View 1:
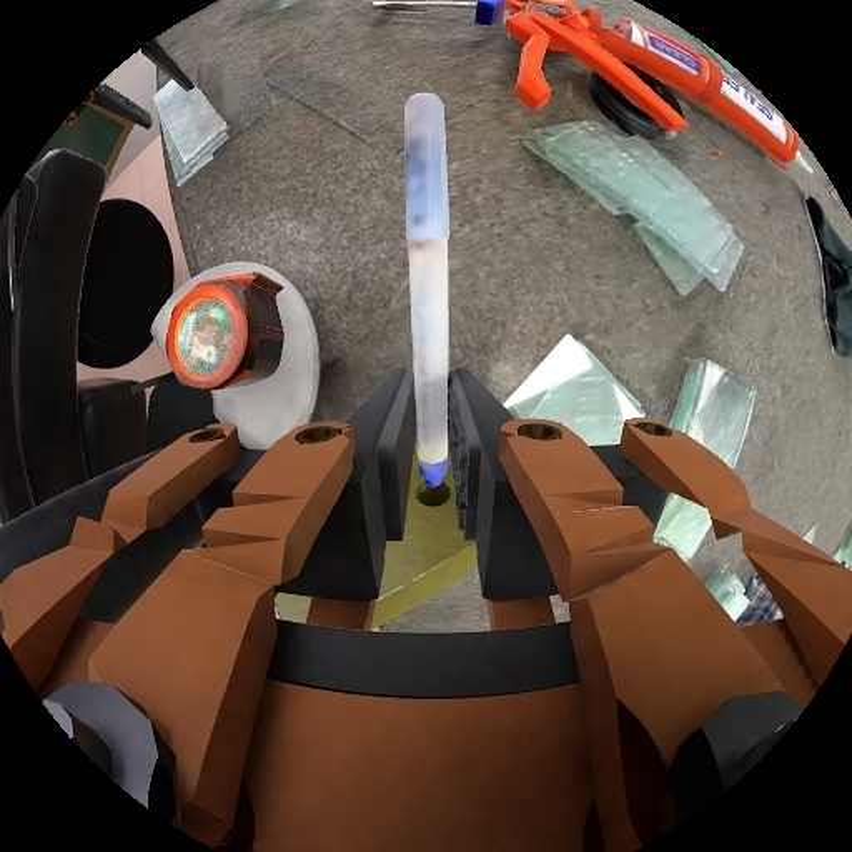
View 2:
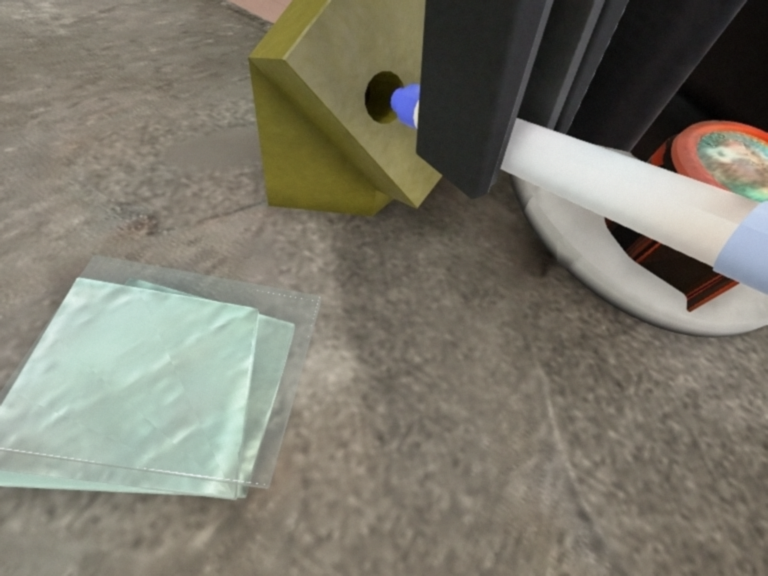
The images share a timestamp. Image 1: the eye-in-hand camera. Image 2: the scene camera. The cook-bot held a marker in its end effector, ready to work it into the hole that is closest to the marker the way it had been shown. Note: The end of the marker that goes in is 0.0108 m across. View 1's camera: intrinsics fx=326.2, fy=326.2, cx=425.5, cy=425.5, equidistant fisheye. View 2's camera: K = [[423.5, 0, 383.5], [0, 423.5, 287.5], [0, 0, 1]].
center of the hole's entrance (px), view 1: [433, 492]
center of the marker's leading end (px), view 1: [432, 481]
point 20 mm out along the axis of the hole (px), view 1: [433, 459]
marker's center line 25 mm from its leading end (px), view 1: [432, 427]
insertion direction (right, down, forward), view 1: [0.02, 0.76, 0.64]
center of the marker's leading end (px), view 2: [400, 100]
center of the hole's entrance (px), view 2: [385, 98]
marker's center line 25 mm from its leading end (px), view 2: [460, 124]
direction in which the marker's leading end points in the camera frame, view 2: [-0.57, -0.52, 0.63]
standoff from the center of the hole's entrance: 7.4 mm
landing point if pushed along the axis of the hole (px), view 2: [385, 97]
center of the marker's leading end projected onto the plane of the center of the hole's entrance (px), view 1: [432, 492]

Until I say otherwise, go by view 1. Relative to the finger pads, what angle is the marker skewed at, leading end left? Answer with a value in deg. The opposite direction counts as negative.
0.0

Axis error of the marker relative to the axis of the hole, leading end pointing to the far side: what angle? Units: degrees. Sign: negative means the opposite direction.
-8.3

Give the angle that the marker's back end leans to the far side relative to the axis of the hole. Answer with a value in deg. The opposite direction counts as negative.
8.3

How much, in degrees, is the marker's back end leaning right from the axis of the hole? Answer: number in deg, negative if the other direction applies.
-0.7

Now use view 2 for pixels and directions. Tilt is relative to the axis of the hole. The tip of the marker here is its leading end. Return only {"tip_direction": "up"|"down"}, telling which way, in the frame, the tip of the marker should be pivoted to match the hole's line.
{"tip_direction": "down"}

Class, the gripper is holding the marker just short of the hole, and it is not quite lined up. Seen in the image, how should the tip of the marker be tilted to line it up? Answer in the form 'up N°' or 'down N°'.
down 7.6°

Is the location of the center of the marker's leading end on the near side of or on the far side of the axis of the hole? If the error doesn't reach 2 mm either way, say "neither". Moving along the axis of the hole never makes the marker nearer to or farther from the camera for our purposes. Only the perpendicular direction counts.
neither
